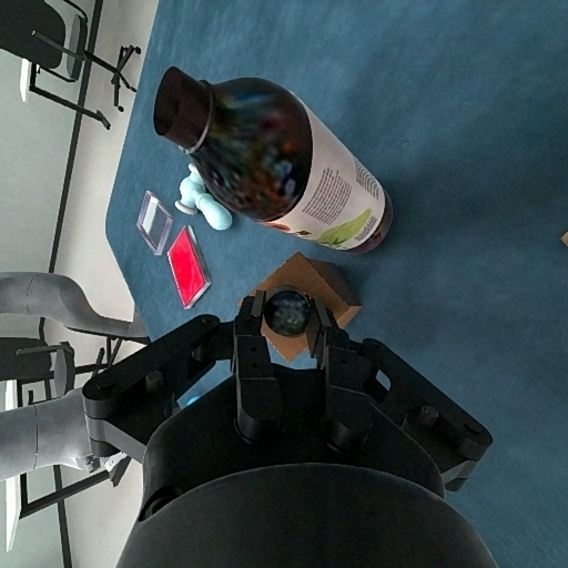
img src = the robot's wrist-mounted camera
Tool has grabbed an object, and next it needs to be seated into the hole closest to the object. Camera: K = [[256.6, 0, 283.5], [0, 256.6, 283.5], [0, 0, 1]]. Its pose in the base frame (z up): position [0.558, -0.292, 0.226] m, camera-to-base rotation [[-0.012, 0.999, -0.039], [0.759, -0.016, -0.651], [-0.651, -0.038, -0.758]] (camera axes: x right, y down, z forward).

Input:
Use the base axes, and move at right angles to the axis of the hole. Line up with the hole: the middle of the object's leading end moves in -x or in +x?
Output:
+x
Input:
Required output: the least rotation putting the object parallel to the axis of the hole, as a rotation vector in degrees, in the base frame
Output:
[3, -11, 9]
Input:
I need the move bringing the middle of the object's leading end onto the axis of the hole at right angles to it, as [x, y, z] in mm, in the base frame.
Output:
[5.1, 3.3, -2.6]
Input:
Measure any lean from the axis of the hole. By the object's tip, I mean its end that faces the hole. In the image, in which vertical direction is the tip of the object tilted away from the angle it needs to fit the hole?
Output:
Up
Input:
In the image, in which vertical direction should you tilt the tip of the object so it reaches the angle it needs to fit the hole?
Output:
Down
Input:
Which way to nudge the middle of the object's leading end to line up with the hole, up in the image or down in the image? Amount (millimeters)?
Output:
down, 5 mm
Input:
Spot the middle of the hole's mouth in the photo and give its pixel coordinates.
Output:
(292, 313)
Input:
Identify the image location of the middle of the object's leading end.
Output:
(286, 306)
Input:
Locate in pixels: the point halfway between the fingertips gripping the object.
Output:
(286, 311)
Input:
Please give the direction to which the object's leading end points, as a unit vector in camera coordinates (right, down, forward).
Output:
[-0.03, -0.19, 0.98]
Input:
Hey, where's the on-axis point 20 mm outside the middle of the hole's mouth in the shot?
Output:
(292, 315)
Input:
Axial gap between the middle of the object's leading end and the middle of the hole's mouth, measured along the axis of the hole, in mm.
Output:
Unclear from nearly end-on: about 0 to 9 mm. A look from the side would settle it.
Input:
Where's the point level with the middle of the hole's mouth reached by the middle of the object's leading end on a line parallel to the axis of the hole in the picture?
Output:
(286, 306)
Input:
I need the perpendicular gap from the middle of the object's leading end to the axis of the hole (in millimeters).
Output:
7 mm
